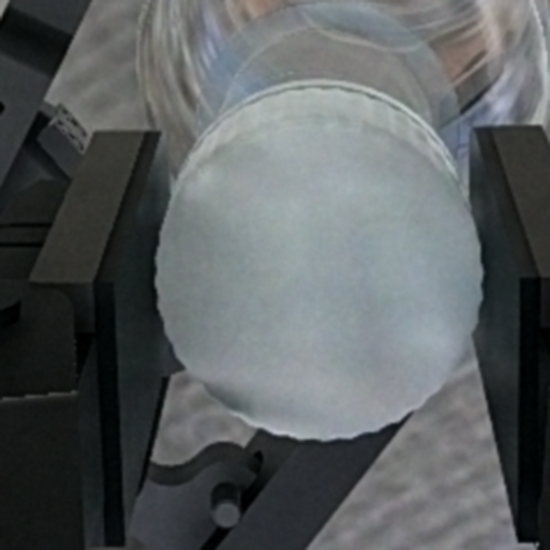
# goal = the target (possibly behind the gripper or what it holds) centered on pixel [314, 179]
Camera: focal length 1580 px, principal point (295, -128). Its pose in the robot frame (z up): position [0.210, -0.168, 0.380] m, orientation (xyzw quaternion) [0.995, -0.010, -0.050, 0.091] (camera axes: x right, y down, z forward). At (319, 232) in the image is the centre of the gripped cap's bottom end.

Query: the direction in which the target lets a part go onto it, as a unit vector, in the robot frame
[0.00, 0.00, -1.00]
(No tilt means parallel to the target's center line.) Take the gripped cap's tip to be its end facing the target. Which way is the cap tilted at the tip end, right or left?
Left
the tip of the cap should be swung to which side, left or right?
right
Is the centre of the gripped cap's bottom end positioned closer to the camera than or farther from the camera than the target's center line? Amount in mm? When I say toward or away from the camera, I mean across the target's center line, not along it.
closer, 0.3 mm
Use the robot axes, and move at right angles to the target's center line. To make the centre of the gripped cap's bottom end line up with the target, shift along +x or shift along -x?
-x
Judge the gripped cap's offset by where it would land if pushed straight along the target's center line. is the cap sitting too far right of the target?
yes
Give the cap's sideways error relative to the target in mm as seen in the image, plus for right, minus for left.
+1.6 mm
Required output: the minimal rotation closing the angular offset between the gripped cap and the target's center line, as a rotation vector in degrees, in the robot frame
[8, -4, 0]
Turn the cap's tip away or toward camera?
toward
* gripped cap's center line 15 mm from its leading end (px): (316, 276)
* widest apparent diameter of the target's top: 230 px
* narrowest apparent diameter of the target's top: 214 px
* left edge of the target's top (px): (202, 153)
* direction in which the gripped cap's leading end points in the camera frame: [0.03, -0.04, 1.00]
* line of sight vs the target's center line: 22.0°
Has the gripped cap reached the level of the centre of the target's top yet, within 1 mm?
no
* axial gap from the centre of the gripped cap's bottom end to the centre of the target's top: 14.2 mm
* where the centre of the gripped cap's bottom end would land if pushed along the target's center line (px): (330, 179)
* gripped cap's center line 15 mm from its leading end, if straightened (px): (305, 299)
